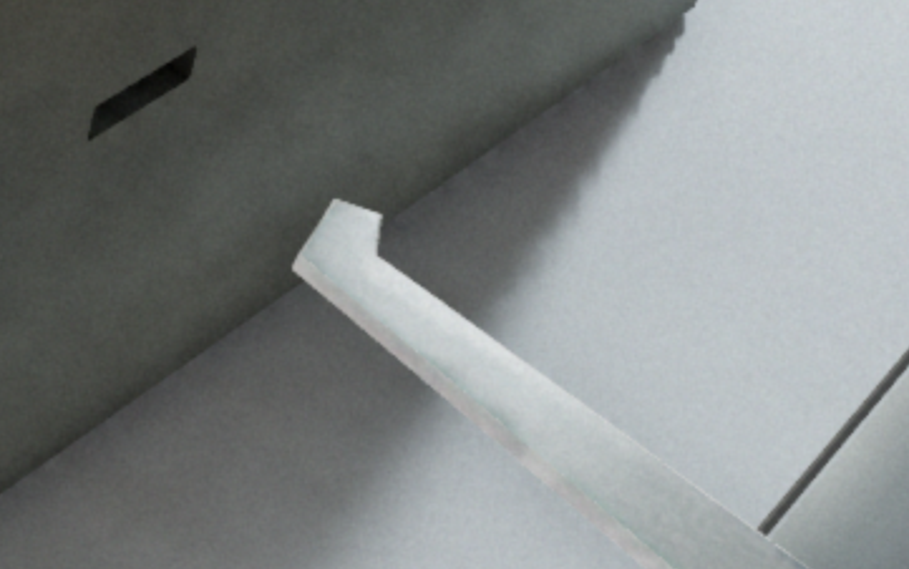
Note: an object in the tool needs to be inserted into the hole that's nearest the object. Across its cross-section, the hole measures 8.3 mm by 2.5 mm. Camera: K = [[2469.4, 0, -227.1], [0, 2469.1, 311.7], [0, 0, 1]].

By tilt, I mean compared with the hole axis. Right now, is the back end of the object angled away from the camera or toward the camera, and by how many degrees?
Away from the camera, 3 degrees

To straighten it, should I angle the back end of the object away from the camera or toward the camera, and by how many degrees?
Toward the camera, 3 degrees

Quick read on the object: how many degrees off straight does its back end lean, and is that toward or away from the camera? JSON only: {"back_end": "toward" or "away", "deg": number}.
{"back_end": "away", "deg": 3}

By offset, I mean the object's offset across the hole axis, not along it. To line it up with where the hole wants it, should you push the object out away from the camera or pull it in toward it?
Pull in

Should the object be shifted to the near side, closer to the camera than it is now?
Yes

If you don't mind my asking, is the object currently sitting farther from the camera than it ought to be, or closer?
farther
